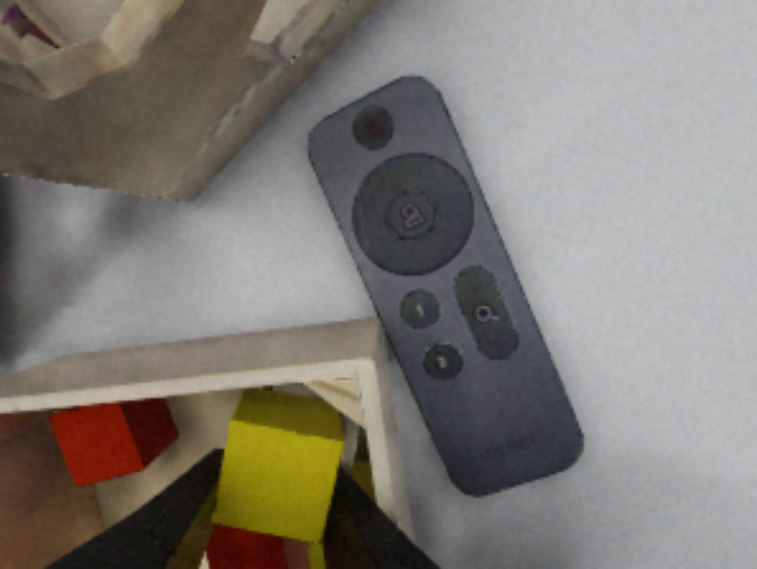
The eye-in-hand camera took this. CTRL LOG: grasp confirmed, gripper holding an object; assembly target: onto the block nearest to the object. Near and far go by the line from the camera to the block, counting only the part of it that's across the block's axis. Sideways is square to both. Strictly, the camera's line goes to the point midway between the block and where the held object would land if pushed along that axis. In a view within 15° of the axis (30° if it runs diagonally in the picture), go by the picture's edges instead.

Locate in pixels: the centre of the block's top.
[310, 432]

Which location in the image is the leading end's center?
[283, 438]

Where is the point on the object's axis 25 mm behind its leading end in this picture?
[277, 479]

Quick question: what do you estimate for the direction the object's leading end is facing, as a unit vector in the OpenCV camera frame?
[0.02, -0.19, 0.98]

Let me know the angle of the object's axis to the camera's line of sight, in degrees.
24.9°

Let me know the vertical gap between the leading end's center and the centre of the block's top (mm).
3.0 mm

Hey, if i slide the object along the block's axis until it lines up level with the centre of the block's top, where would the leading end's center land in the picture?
[285, 434]

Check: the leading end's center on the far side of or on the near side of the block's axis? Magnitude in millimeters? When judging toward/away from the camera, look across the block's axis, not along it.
far side, 4.4 mm

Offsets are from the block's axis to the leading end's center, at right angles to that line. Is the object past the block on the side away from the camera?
Yes

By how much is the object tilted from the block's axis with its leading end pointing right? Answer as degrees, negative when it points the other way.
-9.0

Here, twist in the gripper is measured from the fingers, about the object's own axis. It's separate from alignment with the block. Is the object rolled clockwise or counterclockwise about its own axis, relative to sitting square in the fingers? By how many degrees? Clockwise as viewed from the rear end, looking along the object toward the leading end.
clockwise, 1.9°
